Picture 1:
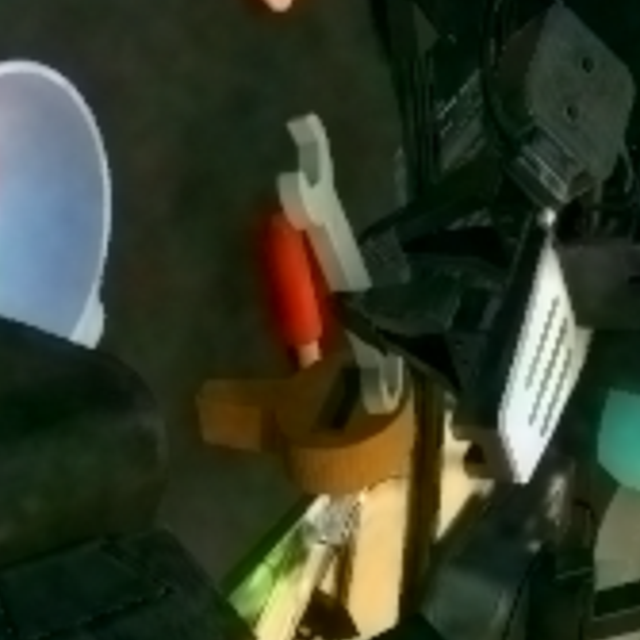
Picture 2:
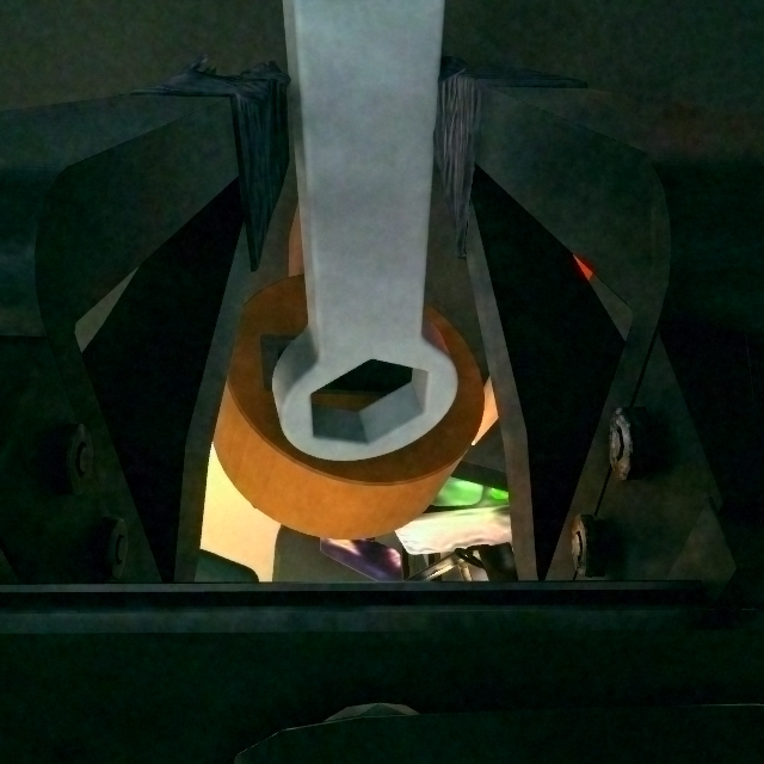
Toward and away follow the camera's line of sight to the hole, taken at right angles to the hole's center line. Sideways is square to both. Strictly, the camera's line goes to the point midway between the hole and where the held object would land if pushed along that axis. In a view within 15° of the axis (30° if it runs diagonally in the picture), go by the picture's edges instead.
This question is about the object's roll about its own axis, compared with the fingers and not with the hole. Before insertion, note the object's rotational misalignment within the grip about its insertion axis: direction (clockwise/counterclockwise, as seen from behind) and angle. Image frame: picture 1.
Counterclockwise, 15°
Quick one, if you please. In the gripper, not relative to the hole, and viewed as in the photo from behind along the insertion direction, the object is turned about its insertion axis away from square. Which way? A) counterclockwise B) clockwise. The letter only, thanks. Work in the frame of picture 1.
A
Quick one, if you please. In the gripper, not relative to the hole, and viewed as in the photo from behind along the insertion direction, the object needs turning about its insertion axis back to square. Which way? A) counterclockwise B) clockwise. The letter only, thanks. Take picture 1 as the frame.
B
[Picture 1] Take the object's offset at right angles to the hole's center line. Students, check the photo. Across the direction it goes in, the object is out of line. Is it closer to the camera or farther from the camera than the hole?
Closer
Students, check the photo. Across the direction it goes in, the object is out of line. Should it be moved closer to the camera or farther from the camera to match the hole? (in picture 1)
Farther
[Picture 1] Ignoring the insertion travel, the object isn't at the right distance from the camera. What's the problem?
It's too close to the camera.
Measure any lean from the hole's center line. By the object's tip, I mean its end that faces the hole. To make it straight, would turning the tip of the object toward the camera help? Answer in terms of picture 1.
Yes
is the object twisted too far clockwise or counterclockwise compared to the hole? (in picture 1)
counterclockwise
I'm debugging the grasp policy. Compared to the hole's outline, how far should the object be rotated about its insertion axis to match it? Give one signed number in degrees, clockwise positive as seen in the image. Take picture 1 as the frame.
6°
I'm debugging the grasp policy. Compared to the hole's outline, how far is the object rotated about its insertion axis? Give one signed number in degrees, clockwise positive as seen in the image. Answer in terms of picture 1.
-6°
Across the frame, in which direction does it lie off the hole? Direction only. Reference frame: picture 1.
right
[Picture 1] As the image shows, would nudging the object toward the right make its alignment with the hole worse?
Yes
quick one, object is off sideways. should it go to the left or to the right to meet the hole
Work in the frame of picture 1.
to the left
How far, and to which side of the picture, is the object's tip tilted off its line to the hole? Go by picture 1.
10° to the right
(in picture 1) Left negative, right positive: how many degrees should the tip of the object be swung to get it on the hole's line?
-10°
